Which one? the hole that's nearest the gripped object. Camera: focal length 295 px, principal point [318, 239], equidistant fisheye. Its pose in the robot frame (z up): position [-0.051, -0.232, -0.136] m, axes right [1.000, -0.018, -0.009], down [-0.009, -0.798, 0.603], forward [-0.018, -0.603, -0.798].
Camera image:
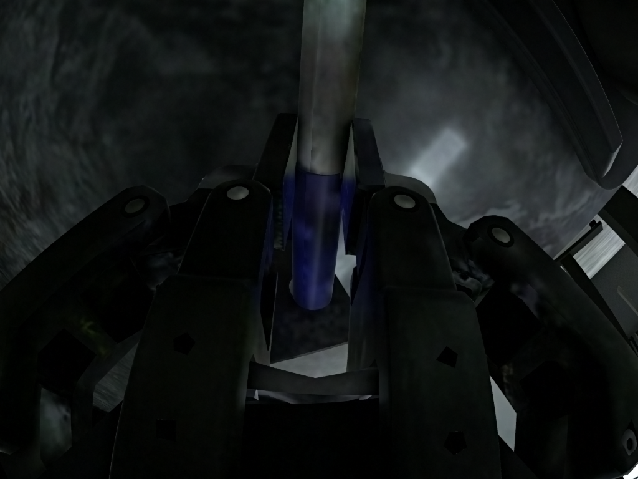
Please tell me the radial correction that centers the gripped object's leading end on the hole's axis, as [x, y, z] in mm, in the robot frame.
[0.0, 0.0, -11.1]
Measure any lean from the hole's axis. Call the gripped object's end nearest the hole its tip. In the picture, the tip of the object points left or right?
right
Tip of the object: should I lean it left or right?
Left.
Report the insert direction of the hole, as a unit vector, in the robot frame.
[-0.21, -0.98, 0.00]
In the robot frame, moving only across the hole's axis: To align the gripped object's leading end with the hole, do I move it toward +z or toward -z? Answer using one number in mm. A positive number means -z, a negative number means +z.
11.1
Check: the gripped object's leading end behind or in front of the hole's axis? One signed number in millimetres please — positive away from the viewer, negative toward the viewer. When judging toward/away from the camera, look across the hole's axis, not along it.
-10.9
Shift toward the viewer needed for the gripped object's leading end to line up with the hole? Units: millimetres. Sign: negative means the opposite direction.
-10.9
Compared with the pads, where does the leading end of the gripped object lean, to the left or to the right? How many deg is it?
right, 3 degrees
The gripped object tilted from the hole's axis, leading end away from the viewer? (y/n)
yes
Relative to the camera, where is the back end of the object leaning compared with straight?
Toward the camera
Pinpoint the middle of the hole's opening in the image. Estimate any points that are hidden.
[310, 288]
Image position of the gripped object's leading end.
[312, 295]
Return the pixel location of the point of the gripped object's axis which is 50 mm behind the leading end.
[314, 198]
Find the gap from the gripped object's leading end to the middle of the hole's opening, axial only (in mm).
7.3 mm
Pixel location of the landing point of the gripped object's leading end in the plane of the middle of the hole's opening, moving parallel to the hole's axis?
[309, 305]
